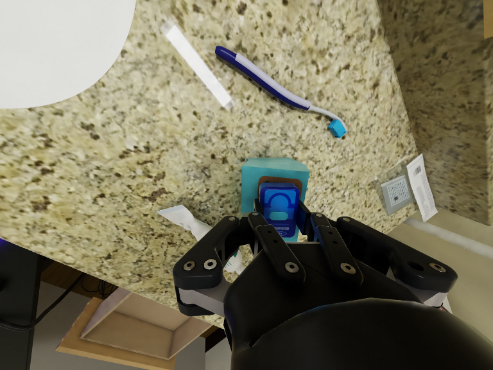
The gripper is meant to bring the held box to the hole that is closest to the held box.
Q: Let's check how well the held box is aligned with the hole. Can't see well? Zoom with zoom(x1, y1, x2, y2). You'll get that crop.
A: zoom(220, 150, 320, 250)
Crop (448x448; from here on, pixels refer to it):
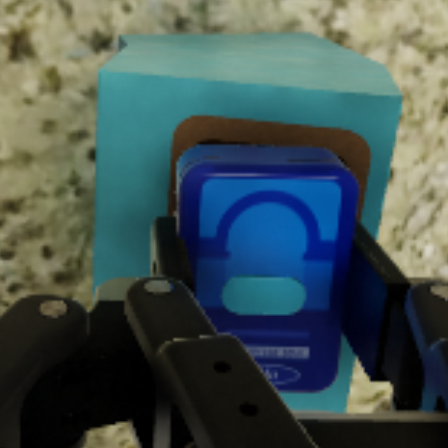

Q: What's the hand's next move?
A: Swing the held box's back end 11° left and 3° away from the camera, pivoting on its leading end. Move the held box 1 mm right and 3 mm away from the camera. Then guide it straight in.

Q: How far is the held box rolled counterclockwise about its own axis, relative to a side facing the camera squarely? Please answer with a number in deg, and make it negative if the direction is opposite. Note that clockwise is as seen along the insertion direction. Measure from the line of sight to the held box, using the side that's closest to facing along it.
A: -21

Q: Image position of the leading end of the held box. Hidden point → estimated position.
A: [251, 252]

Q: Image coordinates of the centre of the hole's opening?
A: [257, 249]

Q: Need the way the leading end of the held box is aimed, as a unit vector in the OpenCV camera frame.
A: [0.04, -0.29, 0.96]

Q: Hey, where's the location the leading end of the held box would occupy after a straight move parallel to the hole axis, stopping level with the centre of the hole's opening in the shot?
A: [252, 239]

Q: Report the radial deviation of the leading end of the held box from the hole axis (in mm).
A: 3
